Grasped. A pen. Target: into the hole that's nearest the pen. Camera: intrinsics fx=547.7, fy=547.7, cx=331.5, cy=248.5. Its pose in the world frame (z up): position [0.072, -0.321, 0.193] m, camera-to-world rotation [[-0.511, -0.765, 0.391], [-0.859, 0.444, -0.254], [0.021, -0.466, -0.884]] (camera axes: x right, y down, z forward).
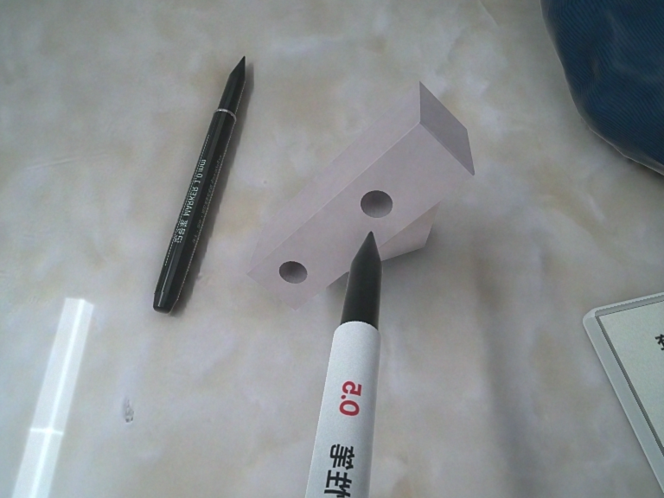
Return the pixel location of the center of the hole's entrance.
x=376, y=204
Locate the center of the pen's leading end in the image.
x=371, y=231
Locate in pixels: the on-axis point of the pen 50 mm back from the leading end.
x=352, y=375
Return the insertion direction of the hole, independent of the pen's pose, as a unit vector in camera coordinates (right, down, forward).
[0.12, -0.60, 0.79]
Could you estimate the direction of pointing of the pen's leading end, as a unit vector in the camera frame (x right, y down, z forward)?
[0.13, -0.59, 0.80]
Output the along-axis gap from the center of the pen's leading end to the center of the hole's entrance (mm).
9 mm
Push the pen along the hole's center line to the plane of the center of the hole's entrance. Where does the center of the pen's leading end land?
x=373, y=212
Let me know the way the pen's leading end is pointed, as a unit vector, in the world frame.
[0.70, -0.58, -0.43]
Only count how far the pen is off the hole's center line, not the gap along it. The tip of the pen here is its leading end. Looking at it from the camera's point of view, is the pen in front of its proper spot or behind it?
behind
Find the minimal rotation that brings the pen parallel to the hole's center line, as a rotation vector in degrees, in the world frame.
[0, -1, 1]
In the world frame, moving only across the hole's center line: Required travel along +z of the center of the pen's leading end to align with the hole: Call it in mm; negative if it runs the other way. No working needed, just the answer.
+3
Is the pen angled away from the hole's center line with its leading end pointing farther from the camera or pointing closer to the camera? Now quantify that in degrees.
0 degrees
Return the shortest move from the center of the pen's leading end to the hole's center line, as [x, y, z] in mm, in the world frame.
[0.6, -1.2, 2.6]
